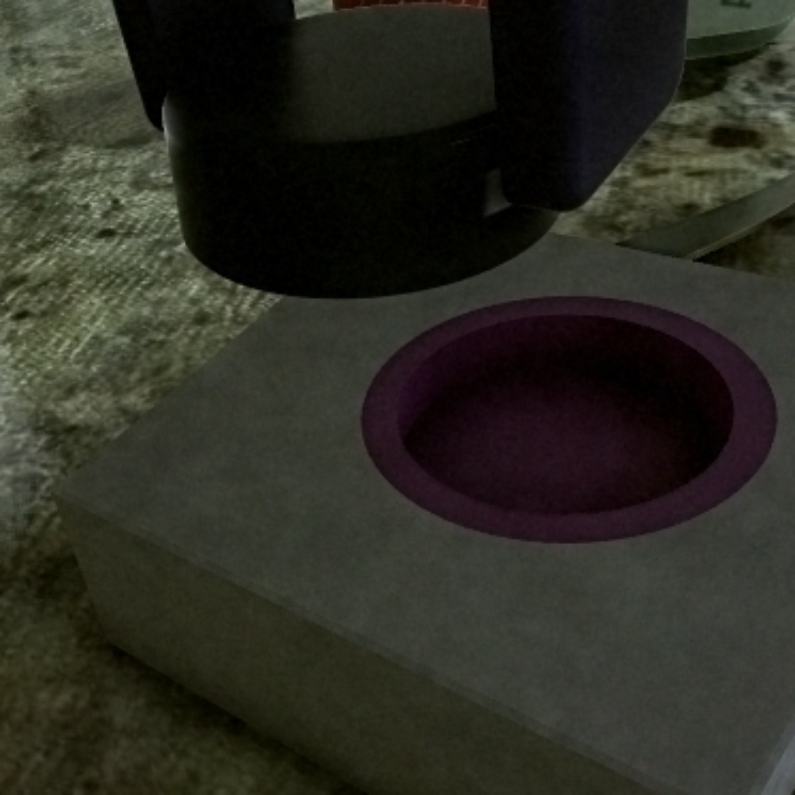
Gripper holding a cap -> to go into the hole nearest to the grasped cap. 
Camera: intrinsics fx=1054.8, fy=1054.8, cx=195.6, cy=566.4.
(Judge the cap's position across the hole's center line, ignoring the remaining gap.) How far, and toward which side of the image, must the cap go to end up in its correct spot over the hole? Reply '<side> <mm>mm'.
right 21.6mm
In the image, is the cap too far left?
Yes
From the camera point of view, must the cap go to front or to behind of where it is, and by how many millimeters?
To behind, 9.2 mm
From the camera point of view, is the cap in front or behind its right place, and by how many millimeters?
In front, 9.2 mm
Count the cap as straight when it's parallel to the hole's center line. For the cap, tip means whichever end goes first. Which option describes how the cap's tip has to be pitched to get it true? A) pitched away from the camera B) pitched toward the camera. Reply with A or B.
A
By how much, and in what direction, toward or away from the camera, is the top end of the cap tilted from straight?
3° away from the camera
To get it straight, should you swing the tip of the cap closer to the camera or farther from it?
farther
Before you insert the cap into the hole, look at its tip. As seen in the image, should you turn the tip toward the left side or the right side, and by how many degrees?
The right side, 2 degrees
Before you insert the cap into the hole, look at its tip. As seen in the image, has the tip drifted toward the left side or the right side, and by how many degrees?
The left side, 2 degrees
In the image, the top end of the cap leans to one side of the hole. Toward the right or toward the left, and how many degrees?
Toward the right, 2°
